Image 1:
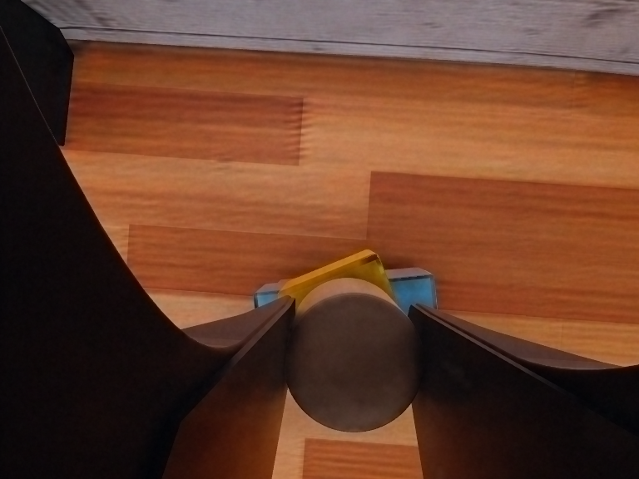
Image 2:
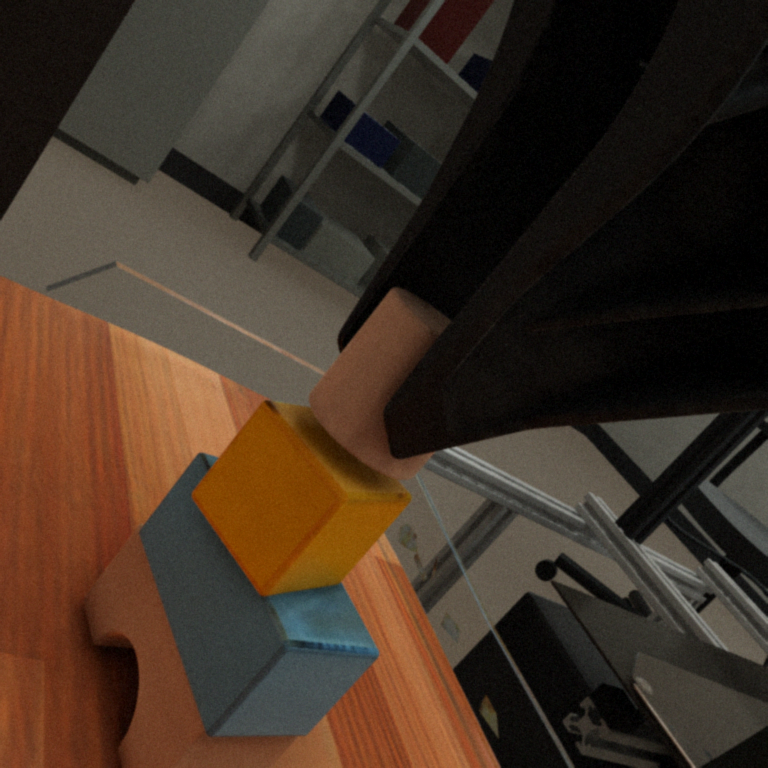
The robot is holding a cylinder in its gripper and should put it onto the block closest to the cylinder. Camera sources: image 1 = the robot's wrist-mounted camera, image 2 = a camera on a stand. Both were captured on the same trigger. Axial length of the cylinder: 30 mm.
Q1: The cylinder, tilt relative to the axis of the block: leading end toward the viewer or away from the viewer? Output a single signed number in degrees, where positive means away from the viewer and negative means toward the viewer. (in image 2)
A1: 0

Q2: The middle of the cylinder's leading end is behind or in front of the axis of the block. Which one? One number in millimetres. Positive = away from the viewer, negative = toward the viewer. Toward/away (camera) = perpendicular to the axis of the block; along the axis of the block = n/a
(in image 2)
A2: 1.1

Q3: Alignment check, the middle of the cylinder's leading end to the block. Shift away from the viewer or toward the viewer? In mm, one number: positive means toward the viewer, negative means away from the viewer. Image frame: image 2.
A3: 1.1

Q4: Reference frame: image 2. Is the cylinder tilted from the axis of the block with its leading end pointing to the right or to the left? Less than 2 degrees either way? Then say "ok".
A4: ok

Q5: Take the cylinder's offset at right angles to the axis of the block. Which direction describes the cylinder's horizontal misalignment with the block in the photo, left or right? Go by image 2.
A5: Right

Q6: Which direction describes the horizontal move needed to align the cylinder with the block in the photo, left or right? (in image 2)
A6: Left
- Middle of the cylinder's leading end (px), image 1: (347, 332)
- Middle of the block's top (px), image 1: (346, 322)
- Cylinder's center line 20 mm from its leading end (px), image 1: (350, 351)
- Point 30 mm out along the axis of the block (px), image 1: (351, 348)
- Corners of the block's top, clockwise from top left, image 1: (275, 293), (377, 252), (418, 351), (316, 393)
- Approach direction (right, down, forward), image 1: [0.02, -0.02, 1.00]
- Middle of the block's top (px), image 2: (342, 448)
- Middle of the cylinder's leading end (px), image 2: (361, 435)
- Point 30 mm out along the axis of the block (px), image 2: (428, 343)
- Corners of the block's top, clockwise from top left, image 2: (262, 396), (339, 409), (416, 497), (346, 497)
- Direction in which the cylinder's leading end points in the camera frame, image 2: [-0.61, 0.75, 0.25]
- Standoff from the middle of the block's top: 4.7 mm
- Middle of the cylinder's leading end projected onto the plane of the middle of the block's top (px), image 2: (348, 451)
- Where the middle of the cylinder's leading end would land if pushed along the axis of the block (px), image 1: (346, 329)
